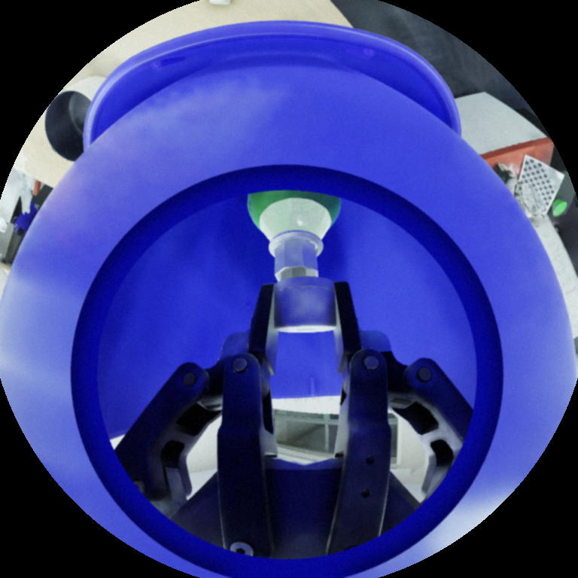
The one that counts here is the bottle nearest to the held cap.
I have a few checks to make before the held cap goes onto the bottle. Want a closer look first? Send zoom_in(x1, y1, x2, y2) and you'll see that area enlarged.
zoom_in(200, 190, 360, 350)
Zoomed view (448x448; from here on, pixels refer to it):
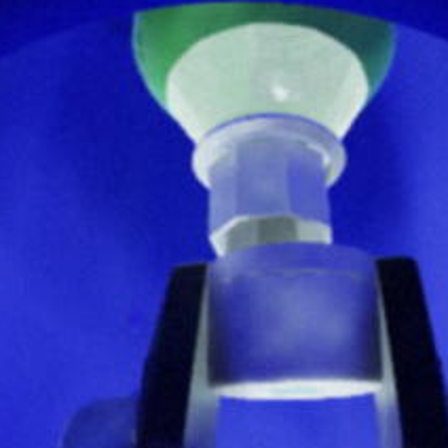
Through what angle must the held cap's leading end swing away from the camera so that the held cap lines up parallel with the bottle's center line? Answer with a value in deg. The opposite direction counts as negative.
6
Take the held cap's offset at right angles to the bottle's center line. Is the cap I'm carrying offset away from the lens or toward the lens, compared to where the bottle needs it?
It's offset toward the lens.
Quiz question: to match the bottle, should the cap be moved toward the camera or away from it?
Away from it
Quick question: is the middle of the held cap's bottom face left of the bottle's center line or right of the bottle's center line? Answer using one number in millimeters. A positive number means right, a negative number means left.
3.7
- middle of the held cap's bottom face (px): (293, 270)
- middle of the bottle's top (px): (272, 242)
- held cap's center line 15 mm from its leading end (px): (296, 357)
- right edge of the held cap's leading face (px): (380, 268)
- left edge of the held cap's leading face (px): (206, 272)
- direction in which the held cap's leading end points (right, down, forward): [-0.01, -0.95, 0.30]
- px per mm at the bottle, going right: 5.1
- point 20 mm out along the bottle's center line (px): (275, 340)
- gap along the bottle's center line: 10.9 mm
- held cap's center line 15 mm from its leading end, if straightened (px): (297, 354)
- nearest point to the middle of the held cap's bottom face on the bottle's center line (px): (273, 294)
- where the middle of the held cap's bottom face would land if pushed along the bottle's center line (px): (290, 214)
